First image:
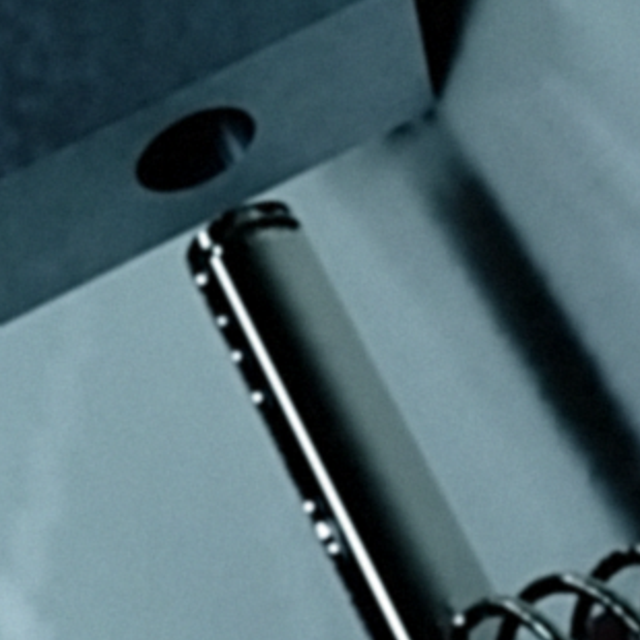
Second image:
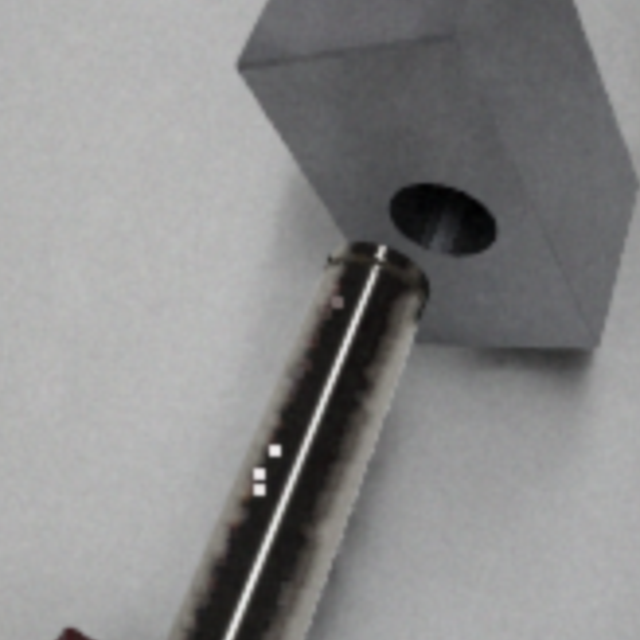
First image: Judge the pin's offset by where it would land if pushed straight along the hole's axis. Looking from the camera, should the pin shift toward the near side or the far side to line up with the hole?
Near side
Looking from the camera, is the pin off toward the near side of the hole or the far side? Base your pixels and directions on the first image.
Far side
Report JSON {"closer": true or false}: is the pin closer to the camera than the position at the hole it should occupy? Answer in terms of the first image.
{"closer": false}
